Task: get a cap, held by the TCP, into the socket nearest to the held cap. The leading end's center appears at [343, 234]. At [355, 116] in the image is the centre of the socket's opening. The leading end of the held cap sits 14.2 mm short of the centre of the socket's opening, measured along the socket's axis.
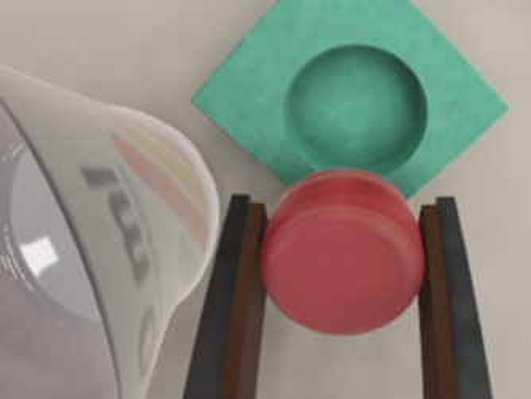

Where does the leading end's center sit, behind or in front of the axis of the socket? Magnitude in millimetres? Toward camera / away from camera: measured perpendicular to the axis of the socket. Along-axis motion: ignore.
behind, 22 mm
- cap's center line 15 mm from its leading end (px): [341, 271]
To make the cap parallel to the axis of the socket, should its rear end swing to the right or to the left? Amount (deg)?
right, 0.2°
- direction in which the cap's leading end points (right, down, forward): [0.02, -0.26, 0.97]
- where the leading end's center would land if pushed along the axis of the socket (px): [344, 202]
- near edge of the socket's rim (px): [356, 44]
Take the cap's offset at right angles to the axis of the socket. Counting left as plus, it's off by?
2 mm
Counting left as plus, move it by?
-2 mm
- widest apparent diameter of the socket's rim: 145 px
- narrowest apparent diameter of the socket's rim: 137 px
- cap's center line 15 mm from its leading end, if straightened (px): [341, 276]
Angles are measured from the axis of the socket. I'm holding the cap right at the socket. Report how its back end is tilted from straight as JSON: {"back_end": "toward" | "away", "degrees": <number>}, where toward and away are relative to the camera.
{"back_end": "toward", "degrees": 4.8}
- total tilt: 4.8°
